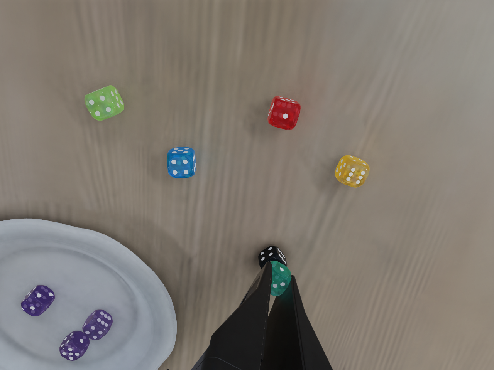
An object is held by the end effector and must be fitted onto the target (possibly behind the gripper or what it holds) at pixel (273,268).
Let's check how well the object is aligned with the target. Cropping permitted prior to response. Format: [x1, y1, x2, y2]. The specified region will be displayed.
[240, 210, 340, 310]
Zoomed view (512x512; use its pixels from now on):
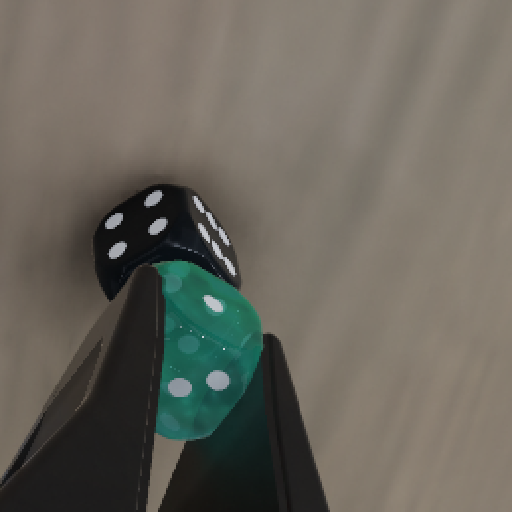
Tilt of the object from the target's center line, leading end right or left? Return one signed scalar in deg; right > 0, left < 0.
5
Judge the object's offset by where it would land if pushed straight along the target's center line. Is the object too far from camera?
No
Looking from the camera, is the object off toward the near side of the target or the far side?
Near side
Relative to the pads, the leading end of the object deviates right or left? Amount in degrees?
0°
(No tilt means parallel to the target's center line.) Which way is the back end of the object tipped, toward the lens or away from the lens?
Toward the lens
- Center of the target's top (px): (171, 297)
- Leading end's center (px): (179, 313)
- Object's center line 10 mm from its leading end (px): (179, 365)
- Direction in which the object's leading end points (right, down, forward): [0.07, -0.34, 0.94]
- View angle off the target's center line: 38°
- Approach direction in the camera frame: [-0.02, -0.41, 0.91]
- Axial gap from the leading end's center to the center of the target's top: 9.4 mm
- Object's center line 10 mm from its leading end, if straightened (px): (188, 371)
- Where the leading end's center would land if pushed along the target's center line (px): (172, 263)
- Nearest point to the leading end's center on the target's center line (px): (179, 348)
